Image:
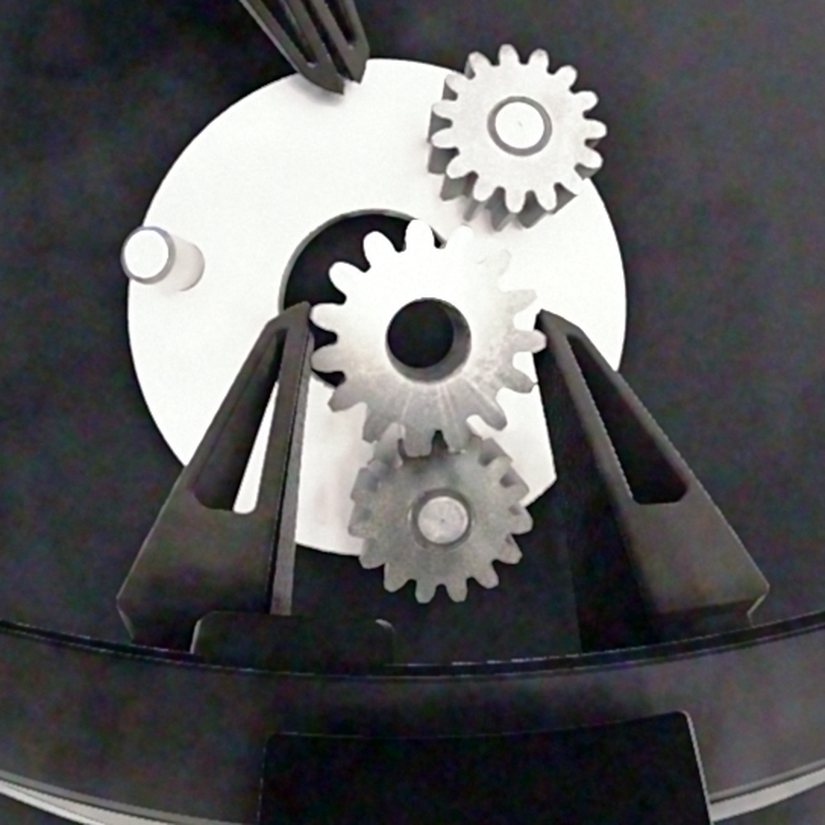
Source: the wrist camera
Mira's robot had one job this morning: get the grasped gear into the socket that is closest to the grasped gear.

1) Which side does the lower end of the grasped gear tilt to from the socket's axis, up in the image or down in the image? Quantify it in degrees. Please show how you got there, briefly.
Lower end at [419, 334]
20 mm back along its center line: [425, 338]
If it were straight, that would be at [422, 333]
The difference has a component of 4.8 px down in the image
At about 5.42 px/mm, that's 4.8 / 5.42 = 0.9 mm
Its top leans asin(0.9 / 20) = 3° that way, so its lower end points up in the image
Final answer: 3° up
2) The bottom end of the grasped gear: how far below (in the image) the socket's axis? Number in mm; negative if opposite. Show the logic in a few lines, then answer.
Lower end at [419, 334], socket at [372, 302]
Gap along the axis ≈ 26.7 mm
Pushed straight in, it lands at [416, 334]
Its miss has a component of 32.3 px down in the image
Scale that way ≈ 3.85 px/mm
Offset = 32.3 / 3.85 = 8.4 mm
Final answer: 8.4
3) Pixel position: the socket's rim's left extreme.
[277, 302]
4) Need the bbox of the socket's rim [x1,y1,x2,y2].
[278, 208, 468, 397]
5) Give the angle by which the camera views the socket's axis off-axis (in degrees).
4
